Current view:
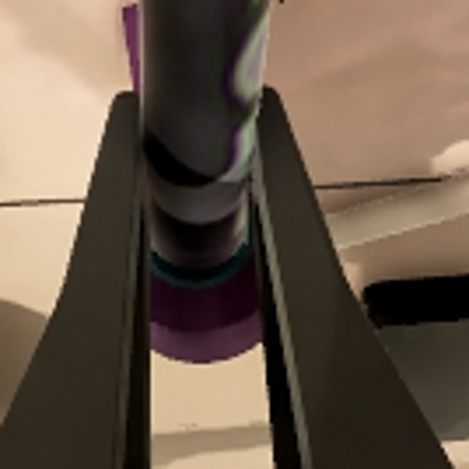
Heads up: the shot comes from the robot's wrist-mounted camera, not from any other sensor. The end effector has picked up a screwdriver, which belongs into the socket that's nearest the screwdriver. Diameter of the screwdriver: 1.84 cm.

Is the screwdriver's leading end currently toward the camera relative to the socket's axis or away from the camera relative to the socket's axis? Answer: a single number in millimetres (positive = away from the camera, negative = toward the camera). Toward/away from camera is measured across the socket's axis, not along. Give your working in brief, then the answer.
Leading end at (196, 225), socket at (195, 232)
Gap along the axis ≈ 3.1 mm
Pushed straight in, it lands at (196, 232)
Its miss has a component of 0.1 px away from the camera
Scale that way ≈ 4.88 px/mm
Offset = 0.1 / 4.88 = 0.0 mm
=> 0.0
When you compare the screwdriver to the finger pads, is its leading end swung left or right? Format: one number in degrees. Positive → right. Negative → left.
-2
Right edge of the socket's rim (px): (248, 225)
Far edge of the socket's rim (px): (189, 186)
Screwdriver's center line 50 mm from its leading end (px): (202, 55)
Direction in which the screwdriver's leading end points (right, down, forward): [-0.05, 0.51, 0.86]
